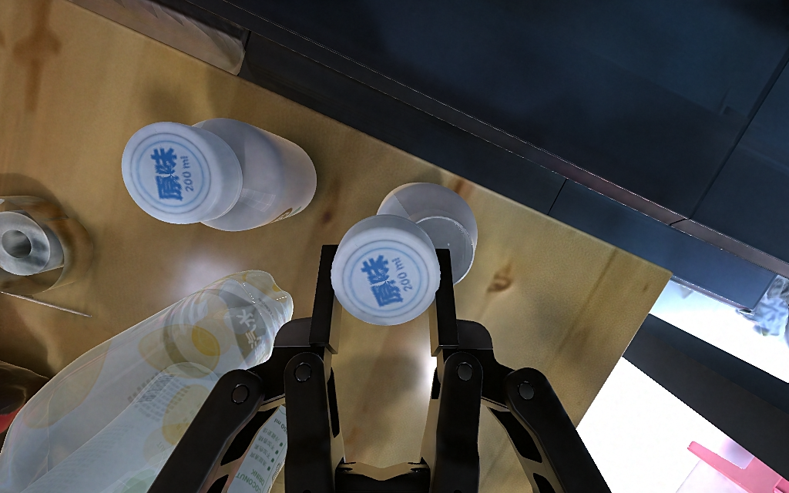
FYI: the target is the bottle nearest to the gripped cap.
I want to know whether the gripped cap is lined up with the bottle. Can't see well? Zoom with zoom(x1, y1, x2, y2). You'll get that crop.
zoom(230, 150, 490, 410)
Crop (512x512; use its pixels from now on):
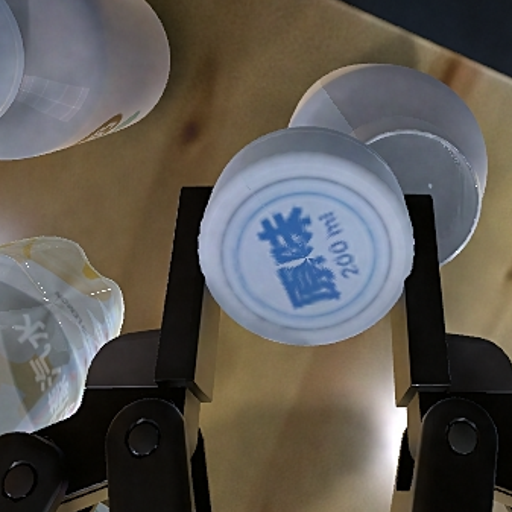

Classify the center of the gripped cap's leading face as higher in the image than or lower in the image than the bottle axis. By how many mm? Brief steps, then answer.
Leading end at (307, 220), bottle at (404, 203)
Gap along the axis ≈ 6.0 mm
Pushed straight on, it lands at (308, 213)
Its miss has a component of 9.3 px toward the bottom of the picture
Scale that way ≈ 4.53 px/mm
Offset = 9.3 / 4.53 = 2.1 mm
Final answer: 2.1 mm lower

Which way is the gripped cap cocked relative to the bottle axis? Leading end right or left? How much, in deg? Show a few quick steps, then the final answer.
Leading end at (307, 220)
10 mm back along its center line: (306, 241)
If it were straight, that would be at (307, 233)
The difference has a component of 0.3 px left
At about 5.28 px/mm, that's 0.3 / 5.28 = 0.1 mm
Its back end leans asin(0.1 / 10) = 1° that way, so its leading end points right
Final answer: 1° right

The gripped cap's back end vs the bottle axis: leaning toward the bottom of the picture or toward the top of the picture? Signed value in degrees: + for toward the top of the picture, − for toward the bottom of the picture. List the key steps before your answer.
Leading end at (307, 220)
10 mm back along its center line: (306, 241)
If it were straight, that would be at (307, 233)
The difference has a component of 7.8 px toward the bottom of the picture
At about 5.09 px/mm, that's 7.8 / 5.09 = 1.5 mm
Its back end leans asin(1.5 / 10) = 9° that way, so its leading end points toward the top of the picture
Final answer: -9

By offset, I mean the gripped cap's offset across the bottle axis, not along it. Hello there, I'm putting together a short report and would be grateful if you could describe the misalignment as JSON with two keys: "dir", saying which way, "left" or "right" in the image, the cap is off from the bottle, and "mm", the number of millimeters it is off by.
{"dir": "left", "mm": 20.7}

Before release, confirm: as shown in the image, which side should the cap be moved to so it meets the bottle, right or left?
Right

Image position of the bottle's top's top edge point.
(406, 125)

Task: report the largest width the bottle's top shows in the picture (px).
156

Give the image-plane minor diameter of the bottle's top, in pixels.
149

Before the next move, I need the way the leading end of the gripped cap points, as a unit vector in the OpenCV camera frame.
[-0.01, -0.35, 0.94]

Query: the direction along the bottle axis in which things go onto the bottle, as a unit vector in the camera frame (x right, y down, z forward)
[-0.01, -0.20, 0.98]

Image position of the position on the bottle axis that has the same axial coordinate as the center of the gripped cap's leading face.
(408, 210)

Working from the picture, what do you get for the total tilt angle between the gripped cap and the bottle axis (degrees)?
9
